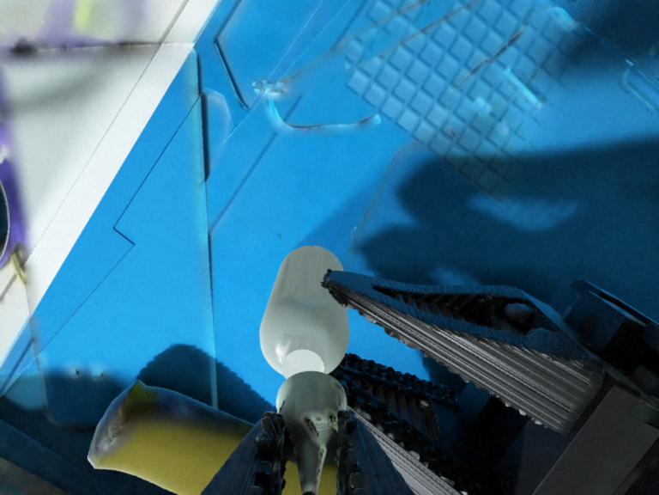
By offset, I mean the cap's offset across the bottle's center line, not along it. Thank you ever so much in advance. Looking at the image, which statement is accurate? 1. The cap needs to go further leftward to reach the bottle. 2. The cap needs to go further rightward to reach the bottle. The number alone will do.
1
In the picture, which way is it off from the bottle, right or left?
right
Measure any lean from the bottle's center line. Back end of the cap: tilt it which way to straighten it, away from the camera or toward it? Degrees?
Toward the camera, 8°
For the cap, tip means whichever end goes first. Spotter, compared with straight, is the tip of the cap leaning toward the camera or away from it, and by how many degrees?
Toward the camera, 8°
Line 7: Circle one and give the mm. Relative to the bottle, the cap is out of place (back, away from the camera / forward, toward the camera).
Forward, toward the camera, 4.6 mm
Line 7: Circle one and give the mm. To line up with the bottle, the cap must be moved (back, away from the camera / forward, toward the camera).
Back, away from the camera, 4.6 mm
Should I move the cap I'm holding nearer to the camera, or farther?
I should move it farther.
